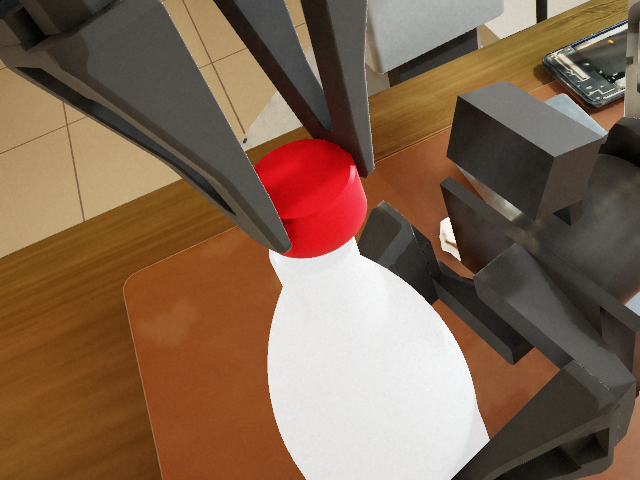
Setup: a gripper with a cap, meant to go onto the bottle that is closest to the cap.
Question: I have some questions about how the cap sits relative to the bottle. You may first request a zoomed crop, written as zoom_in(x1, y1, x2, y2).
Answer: zoom_in(190, 90, 400, 300)
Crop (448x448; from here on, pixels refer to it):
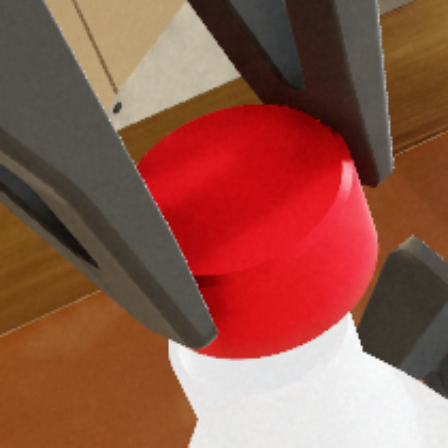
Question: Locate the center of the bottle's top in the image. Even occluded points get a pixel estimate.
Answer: (257, 327)
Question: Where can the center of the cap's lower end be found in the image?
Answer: (262, 266)
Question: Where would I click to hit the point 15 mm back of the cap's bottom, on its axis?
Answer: (230, 188)
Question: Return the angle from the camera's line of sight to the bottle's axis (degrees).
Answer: 41 degrees
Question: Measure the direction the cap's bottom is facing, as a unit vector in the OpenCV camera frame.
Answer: [0.25, 0.62, 0.75]
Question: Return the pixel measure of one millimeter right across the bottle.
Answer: 7.6
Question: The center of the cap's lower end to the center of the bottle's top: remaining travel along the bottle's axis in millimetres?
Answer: 6 mm
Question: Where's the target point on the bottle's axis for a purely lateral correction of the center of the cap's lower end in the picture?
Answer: (245, 297)
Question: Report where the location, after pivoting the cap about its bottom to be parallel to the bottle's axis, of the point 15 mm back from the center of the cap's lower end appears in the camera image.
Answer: (232, 188)
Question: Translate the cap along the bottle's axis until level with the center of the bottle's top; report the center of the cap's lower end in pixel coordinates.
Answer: (273, 296)
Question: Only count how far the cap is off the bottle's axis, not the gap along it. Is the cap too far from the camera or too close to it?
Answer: Too far from the camera, by 4 mm.
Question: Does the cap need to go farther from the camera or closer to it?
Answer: Closer to the camera, by 4 mm.
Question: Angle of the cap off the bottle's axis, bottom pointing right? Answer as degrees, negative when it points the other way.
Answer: 1
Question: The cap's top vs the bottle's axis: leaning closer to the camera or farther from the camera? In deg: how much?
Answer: 0 degrees
